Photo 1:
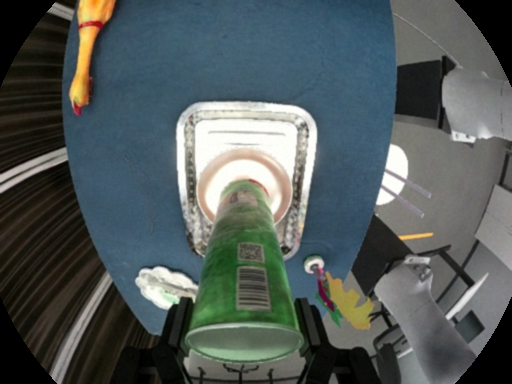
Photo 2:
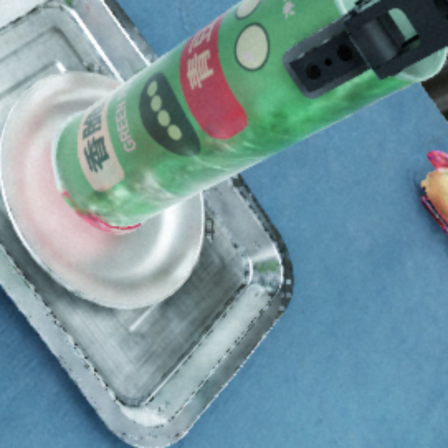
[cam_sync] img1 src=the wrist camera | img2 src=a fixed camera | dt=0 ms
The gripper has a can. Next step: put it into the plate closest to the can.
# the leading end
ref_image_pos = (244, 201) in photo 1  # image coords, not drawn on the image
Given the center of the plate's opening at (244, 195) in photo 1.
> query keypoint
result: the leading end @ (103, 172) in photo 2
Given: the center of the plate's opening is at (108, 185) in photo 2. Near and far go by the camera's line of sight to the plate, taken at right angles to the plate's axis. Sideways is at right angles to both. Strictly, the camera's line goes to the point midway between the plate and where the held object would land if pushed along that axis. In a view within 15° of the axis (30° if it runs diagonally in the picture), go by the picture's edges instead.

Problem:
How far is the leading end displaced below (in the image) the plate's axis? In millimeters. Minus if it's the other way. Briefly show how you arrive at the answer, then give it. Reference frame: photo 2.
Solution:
Leading end at (103, 172), plate at (108, 185)
Gap along the axis ≈ 3.4 mm
Pushed straight in, it lands at (100, 174)
Its miss has a component of 13.6 px up in the image
Scale that way ≈ 1.81 px/mm
Offset = 13.6 / 1.81 = 7.5 mm
So: -7.5

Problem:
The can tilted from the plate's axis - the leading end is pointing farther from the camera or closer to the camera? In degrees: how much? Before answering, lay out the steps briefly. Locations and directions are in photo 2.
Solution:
If it were straight, the can would be seen about 42° from end-on
It's seen about 42° from end-on
Its rear end leans 42 - 42 = 0°
So: 0°
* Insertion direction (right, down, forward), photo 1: [-0.05, -0.40, 0.92]
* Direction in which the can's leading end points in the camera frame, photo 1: [-0.05, -0.39, 0.92]
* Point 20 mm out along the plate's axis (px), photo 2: (130, 172)
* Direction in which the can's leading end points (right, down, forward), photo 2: [-0.59, 0.32, 0.74]
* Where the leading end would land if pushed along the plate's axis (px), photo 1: (244, 200)
